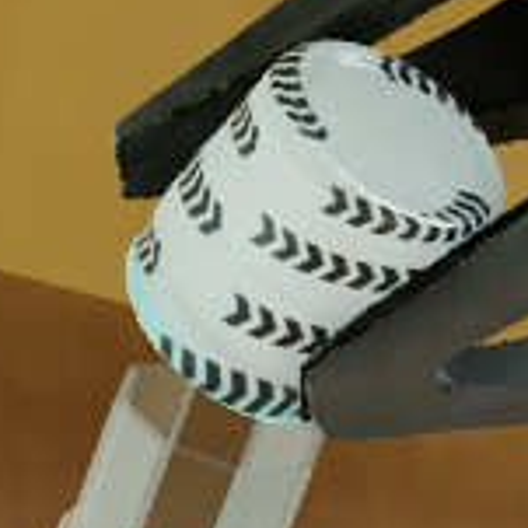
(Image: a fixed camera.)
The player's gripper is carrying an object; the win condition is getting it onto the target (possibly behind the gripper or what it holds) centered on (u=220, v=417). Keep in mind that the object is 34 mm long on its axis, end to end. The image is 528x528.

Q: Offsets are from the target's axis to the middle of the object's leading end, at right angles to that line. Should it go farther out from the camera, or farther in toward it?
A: Farther in toward the camera, 3 mm.

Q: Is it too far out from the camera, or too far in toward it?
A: Too far out from the camera, 3 mm.
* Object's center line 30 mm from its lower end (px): (375, 155)
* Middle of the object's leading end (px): (240, 326)
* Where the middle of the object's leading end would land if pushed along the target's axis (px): (212, 400)
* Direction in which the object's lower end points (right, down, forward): [-0.40, 0.61, 0.68]

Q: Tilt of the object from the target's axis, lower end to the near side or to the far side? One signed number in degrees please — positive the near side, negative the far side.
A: -11
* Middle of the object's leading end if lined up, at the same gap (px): (248, 342)
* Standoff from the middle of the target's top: 1.1 cm

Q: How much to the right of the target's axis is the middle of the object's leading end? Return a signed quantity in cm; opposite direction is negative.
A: -0.2

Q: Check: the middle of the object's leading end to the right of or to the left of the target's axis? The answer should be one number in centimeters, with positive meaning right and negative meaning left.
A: -0.2
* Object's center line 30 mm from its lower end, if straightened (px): (323, 103)
